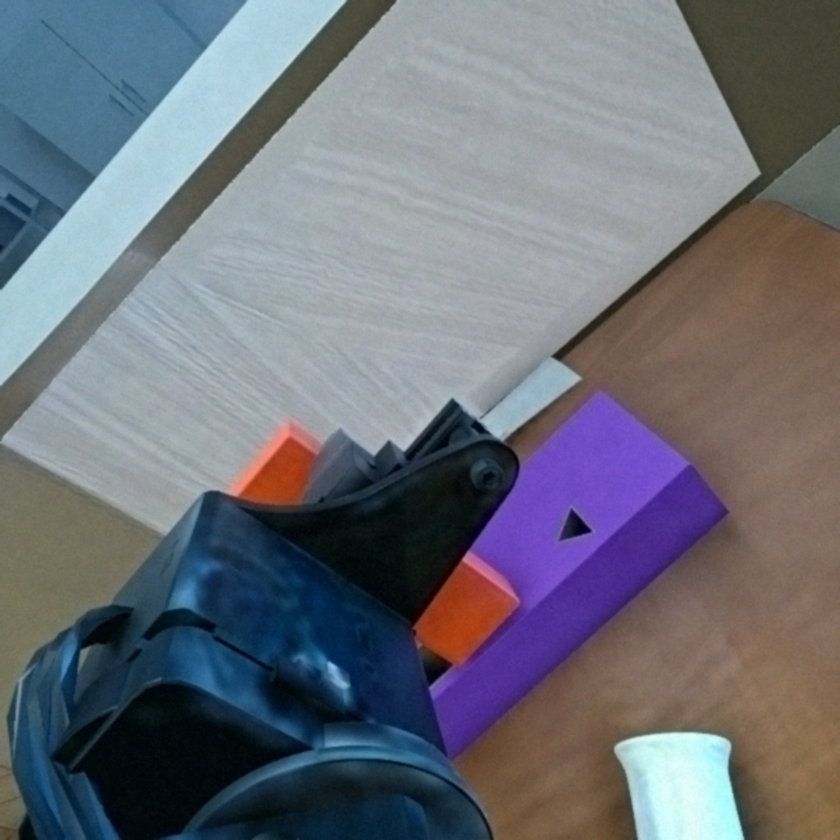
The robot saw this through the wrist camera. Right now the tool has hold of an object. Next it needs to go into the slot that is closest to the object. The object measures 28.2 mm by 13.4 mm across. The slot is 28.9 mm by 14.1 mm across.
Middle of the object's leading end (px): (483,622)
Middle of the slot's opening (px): (441,650)
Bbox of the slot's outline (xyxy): [403, 605, 482, 697]
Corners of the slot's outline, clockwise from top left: (403,661), (463,605), (482,638), (418,697)
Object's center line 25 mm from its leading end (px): (425,582)
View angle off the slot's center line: 40°
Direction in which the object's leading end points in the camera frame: [0.73, 0.59, 0.35]
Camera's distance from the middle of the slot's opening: 22.3 cm
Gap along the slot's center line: 4.1 mm
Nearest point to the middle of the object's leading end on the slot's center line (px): (434,647)
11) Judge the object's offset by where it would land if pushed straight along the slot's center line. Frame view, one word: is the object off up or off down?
up
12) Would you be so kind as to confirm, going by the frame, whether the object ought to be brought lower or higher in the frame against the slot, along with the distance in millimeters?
Lower, 13.4 mm
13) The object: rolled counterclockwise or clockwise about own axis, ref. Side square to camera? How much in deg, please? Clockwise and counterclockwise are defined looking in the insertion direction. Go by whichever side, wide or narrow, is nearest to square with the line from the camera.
20° clockwise
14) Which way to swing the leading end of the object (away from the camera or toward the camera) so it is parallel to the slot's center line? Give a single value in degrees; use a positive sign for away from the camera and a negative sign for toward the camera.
17
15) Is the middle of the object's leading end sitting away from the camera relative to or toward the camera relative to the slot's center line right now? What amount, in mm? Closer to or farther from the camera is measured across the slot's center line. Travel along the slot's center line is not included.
14.7 mm toward
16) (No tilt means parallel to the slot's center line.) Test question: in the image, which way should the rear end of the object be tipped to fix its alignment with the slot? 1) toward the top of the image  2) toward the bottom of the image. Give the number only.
2
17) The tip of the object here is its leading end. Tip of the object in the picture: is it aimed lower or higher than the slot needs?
lower
